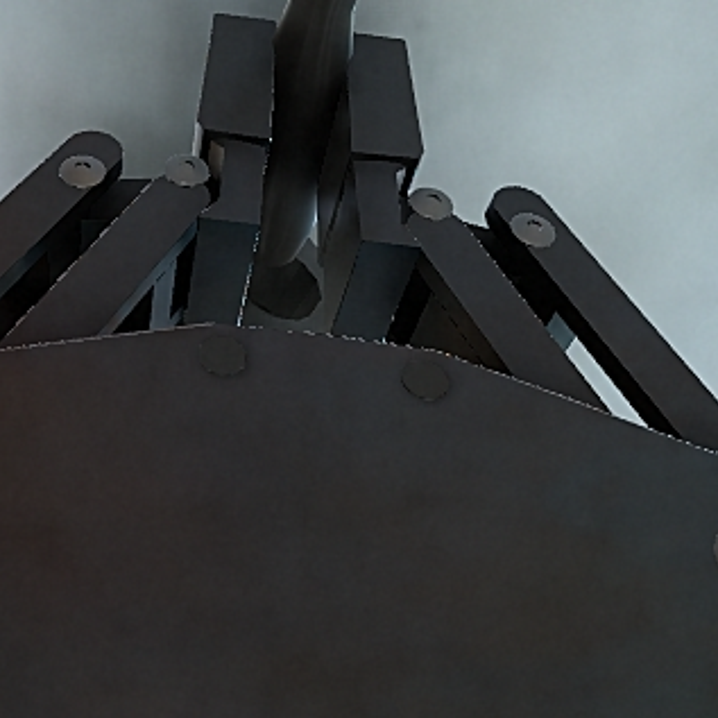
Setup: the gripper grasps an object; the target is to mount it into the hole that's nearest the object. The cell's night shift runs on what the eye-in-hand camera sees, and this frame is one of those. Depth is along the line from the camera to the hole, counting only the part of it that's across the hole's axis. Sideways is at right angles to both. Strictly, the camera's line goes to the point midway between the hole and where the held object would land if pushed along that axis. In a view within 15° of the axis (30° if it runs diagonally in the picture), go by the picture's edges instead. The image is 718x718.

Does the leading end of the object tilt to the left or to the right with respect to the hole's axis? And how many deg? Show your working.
Leading end at (267, 251)
30 mm back along its center line: (308, 65)
If it were straight, that would be at (371, 83)
The difference has a component of 62.8 px to the left
At about 8.66 px/mm, that's 62.8 / 8.66 = 7.3 mm
Its rear end leans asin(7.3 / 30) = 14° that way, so its leading end points to the right
Answer: Right, 14°
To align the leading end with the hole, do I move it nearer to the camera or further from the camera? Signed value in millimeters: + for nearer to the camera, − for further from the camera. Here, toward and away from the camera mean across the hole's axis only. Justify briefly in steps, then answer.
Leading end at (267, 251), hole at (278, 282)
Gap along the axis ≈ 0.7 mm
Pushed straight in, it lands at (265, 254)
Its miss has a component of 16.3 px further from the camera
Scale that way ≈ 4.83 px/mm
Offset = 16.3 / 4.83 = 3.4 mm
Answer: 3.4
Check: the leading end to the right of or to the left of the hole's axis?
Left
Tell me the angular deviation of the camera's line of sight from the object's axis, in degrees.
47°
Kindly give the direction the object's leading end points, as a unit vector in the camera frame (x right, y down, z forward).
[-0.11, 0.70, 0.71]
